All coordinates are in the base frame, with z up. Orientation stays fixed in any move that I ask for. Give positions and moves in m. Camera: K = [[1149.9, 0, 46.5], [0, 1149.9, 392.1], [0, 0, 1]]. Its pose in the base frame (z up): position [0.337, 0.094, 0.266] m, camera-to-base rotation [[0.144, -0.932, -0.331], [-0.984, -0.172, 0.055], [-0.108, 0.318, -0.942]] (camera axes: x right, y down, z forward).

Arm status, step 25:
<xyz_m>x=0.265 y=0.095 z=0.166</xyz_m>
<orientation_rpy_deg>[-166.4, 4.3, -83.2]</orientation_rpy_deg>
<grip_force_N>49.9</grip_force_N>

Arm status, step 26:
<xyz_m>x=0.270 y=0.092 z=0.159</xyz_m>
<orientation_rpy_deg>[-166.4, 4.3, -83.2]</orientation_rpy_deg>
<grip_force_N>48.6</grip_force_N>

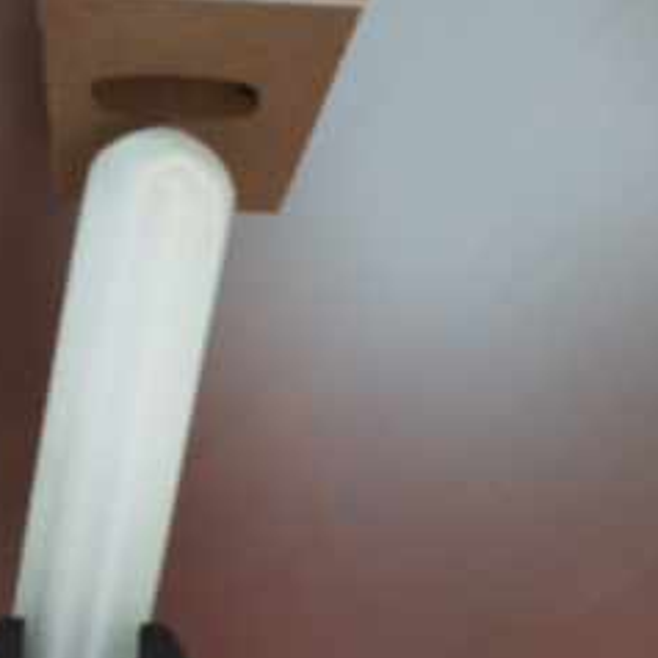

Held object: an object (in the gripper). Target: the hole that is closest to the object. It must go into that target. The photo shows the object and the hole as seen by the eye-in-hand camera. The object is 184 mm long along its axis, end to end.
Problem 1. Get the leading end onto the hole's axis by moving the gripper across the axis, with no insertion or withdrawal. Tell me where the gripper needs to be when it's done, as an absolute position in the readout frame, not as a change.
x=0.269 y=0.092 z=0.157
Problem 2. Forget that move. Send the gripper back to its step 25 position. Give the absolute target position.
x=0.265 y=0.095 z=0.166
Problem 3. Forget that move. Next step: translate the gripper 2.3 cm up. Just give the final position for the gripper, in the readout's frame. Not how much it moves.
x=0.270 y=0.092 z=0.182
